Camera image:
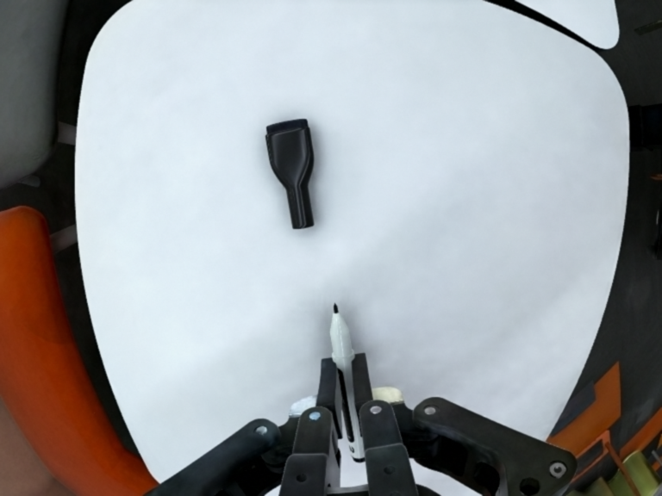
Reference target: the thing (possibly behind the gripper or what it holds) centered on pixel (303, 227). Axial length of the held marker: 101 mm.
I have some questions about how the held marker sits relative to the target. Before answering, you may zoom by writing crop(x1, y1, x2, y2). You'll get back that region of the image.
crop(230, 180, 410, 360)
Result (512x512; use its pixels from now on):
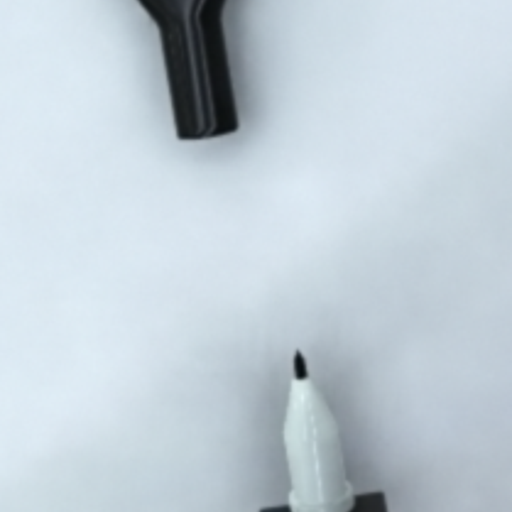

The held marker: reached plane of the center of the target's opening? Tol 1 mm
no

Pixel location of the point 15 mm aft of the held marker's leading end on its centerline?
(311, 434)

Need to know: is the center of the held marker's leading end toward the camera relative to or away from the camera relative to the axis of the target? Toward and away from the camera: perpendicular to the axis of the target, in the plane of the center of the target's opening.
toward

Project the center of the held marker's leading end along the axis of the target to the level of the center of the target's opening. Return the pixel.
(262, 134)

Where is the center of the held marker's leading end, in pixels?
(297, 348)

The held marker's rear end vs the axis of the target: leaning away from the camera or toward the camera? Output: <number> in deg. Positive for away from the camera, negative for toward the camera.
-4.6

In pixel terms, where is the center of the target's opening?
(208, 133)

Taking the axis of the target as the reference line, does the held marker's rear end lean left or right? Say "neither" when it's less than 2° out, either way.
neither

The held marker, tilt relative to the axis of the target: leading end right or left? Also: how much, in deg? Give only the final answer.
0.2° right
